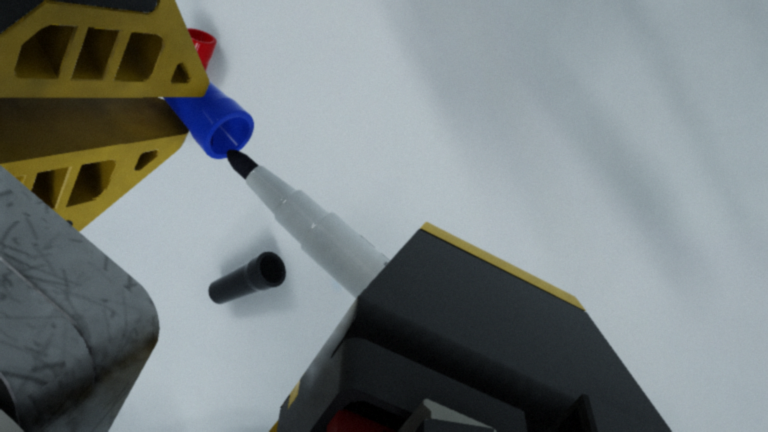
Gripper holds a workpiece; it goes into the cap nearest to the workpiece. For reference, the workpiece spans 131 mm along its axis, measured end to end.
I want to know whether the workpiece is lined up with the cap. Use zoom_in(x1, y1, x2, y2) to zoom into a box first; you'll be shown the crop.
zoom_in(130, 70, 310, 250)
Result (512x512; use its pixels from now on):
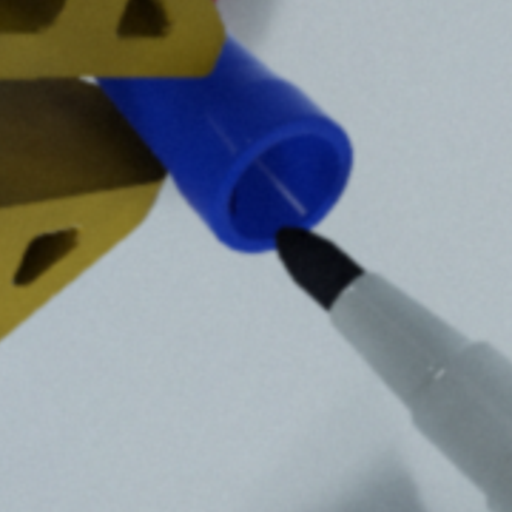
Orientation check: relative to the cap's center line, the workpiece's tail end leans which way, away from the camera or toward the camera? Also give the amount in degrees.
away, 14°
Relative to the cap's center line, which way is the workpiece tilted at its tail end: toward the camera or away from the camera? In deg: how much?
away, 14°
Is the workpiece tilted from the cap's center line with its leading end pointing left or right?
left
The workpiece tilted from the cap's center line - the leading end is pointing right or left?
left
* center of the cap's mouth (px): (285, 188)
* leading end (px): (279, 231)
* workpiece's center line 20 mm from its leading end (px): (452, 385)
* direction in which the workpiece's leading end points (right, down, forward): [-0.74, -0.64, 0.21]
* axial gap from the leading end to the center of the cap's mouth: 2.8 mm
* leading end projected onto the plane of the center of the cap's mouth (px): (260, 211)
